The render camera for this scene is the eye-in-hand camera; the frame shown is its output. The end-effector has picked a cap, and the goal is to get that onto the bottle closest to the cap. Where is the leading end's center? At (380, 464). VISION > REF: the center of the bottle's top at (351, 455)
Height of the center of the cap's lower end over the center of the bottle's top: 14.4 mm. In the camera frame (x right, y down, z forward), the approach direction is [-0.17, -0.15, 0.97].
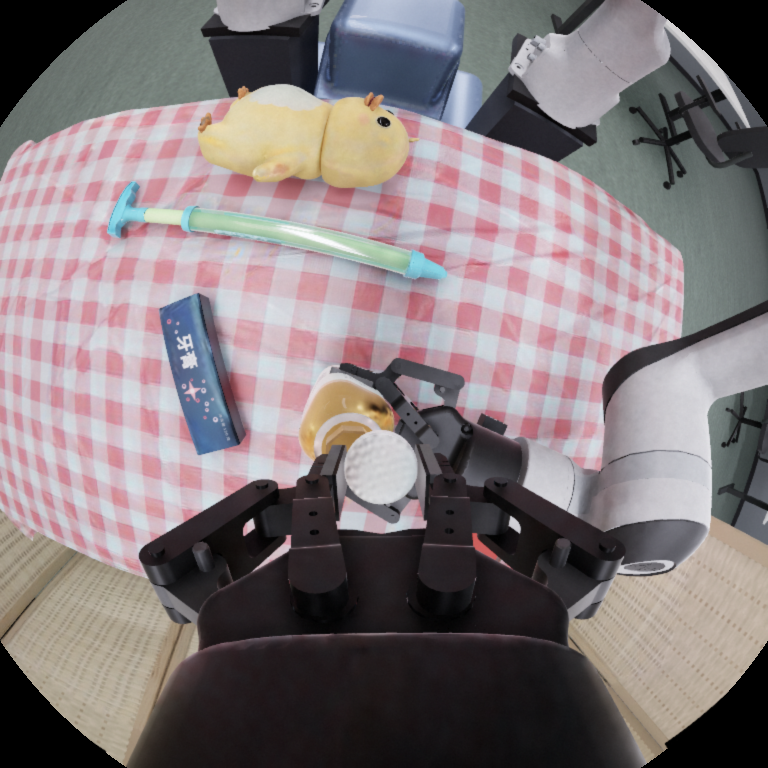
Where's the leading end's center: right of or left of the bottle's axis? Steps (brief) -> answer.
Leading end at (380, 464), bottle at (351, 455)
Gap along the axis ≈ 14.4 mm
Pushed straight on, it lands at (376, 454)
Its miss has a component of 24.3 px right
Scale that way ≈ 1.82 px/mm
Offset = 24.3 / 1.82 = 13.4 mm
So: right
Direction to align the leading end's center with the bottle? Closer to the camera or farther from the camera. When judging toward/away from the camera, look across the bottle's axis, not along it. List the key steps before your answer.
Leading end at (380, 464), bottle at (351, 455)
Gap along the axis ≈ 14.4 mm
Pushed straight on, it lands at (376, 454)
Its miss has a component of 6.3 px farther from the camera
Scale that way ≈ 1.68 px/mm
Offset = 6.3 / 1.68 = 3.8 mm
So: closer
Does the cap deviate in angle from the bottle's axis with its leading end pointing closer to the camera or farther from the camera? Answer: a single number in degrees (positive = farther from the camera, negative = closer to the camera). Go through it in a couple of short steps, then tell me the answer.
Leading end at (380, 464)
10 mm back along its center line: (380, 468)
If it were straight, that would be at (384, 472)
The difference has a component of 4.8 px closer to the camera
At about 1.86 px/mm, that's 4.8 / 1.86 = 2.6 mm
Its tail end leans asin(2.6 / 10) = 15° that way, so its leading end points farther from the camera
So: 15
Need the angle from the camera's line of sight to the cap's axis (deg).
10
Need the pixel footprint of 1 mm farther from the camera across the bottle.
1.7
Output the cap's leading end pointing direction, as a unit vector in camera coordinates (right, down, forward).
[-0.01, 0.07, 1.00]
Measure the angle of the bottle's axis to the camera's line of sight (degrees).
22
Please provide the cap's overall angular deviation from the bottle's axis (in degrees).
16
